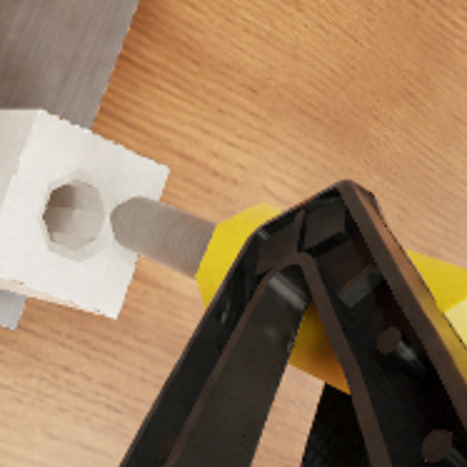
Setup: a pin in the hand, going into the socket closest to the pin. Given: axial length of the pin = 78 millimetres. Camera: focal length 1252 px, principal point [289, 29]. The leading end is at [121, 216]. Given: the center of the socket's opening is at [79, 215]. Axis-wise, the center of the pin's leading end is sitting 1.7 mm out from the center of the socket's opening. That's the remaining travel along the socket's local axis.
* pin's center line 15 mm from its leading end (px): [171, 237]
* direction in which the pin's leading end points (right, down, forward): [-0.57, -0.06, 0.82]
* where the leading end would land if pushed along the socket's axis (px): [115, 216]
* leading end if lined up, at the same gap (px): [85, 216]
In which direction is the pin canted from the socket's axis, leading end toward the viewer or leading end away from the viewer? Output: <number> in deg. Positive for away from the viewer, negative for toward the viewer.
1
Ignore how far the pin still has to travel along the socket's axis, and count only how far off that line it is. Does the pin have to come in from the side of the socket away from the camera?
Yes
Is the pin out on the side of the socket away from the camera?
Yes
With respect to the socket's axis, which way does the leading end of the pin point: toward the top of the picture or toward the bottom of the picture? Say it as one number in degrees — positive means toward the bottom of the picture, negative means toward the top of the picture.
-7
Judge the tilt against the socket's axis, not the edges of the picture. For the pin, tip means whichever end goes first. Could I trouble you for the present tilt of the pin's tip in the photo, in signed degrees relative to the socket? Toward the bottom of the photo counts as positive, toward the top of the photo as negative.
-7°
